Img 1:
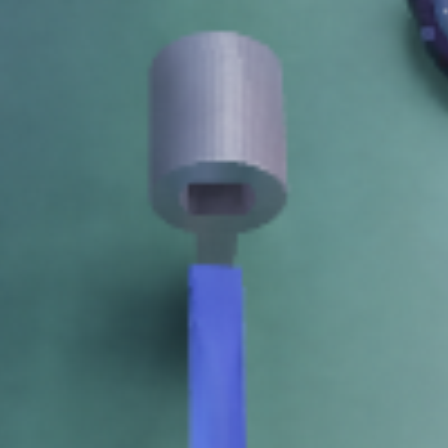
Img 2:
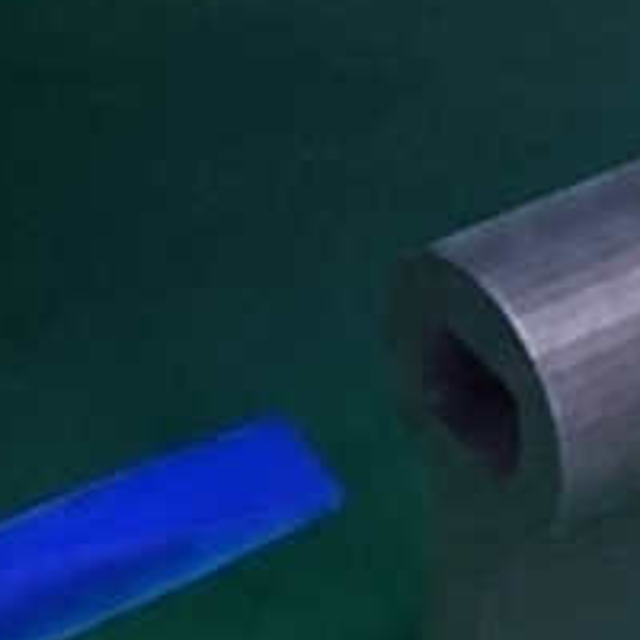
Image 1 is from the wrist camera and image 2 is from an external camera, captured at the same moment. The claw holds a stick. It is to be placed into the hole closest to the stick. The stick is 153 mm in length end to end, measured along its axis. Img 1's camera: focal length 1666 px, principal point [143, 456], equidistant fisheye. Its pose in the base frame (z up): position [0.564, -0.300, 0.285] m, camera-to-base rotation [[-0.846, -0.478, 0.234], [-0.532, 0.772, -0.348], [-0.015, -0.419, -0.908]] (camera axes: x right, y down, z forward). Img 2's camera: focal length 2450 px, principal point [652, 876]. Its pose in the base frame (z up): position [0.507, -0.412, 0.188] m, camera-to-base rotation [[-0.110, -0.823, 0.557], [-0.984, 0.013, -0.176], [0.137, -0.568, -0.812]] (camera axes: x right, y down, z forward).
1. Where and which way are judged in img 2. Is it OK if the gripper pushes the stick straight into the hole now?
Yes. It's lined up and straight, so guide it straight in.
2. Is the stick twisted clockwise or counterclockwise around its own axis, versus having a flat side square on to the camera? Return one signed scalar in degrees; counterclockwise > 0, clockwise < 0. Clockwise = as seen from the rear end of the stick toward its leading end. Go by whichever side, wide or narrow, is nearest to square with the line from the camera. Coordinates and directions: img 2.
33
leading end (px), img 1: [215, 267]
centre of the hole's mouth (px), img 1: [218, 199]
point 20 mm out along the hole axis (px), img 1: [220, 306]
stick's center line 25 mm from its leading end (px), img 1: [218, 409]
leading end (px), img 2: [313, 458]
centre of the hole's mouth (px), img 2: [470, 400]
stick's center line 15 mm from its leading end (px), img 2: [127, 539]
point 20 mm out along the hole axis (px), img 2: [235, 504]
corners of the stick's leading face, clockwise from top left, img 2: [281, 411], [347, 493], [345, 505], [280, 423]
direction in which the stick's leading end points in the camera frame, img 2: [0.78, -0.44, 0.45]
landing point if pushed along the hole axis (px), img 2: [465, 391]
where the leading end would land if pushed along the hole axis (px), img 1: [214, 197]
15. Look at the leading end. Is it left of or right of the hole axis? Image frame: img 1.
left
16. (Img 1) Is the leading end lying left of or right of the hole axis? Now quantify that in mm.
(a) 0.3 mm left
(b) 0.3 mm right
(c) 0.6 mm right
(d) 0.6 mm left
d
